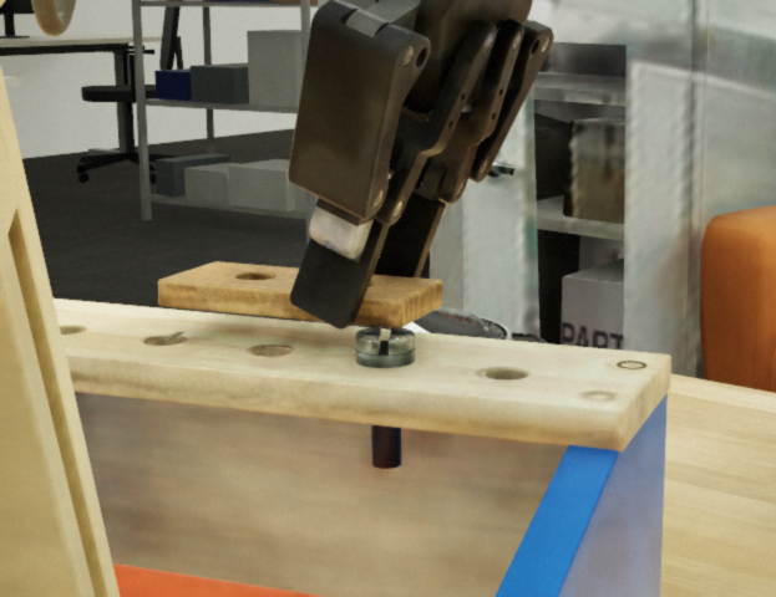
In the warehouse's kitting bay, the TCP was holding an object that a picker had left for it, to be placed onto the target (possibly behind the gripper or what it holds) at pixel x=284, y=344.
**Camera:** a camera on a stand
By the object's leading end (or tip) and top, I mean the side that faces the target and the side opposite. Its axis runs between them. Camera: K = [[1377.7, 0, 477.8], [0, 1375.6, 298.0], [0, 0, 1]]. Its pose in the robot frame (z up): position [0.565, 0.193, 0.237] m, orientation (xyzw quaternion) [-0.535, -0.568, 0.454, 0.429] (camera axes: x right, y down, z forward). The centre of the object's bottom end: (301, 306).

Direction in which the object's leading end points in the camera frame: [-0.02, 0.98, 0.20]
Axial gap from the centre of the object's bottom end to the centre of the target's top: 11 mm
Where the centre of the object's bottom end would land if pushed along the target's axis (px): (302, 336)
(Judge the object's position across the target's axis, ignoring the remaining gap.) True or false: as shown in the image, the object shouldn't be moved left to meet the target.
False
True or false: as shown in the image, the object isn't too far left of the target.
True
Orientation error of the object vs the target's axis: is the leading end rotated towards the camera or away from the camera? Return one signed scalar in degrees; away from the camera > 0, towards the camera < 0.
-1
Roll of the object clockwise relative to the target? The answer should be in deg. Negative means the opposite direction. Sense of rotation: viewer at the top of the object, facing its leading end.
-1
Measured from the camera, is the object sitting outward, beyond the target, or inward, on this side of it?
Outward
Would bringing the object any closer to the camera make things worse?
No
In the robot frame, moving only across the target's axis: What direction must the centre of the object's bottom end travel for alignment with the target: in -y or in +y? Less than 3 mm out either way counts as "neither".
-y
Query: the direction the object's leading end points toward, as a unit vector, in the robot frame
[0.02, -0.02, -1.00]
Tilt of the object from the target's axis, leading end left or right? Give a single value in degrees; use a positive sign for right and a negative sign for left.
-1
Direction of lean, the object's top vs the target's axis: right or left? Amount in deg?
Right, 1°
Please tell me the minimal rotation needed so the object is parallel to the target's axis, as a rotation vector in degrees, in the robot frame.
[1, 1, 0]
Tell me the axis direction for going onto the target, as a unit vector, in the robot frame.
[0.00, 0.00, -1.00]
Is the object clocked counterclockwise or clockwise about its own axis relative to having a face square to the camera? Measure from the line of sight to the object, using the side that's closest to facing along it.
Clockwise
